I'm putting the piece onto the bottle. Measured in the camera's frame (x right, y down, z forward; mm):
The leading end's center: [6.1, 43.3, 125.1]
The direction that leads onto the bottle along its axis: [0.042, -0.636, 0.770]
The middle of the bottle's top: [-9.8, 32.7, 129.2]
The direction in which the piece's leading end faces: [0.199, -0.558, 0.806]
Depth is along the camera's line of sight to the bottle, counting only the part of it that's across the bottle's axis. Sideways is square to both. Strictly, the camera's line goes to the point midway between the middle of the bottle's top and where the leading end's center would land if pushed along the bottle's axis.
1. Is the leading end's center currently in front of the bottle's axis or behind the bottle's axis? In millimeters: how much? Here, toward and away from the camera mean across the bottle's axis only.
5 mm behind

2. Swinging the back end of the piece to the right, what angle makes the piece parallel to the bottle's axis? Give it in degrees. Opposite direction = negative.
9.3

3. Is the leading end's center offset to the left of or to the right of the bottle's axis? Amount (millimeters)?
17 mm right

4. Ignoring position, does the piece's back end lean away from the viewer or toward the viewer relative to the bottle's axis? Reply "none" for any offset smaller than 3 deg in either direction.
Toward
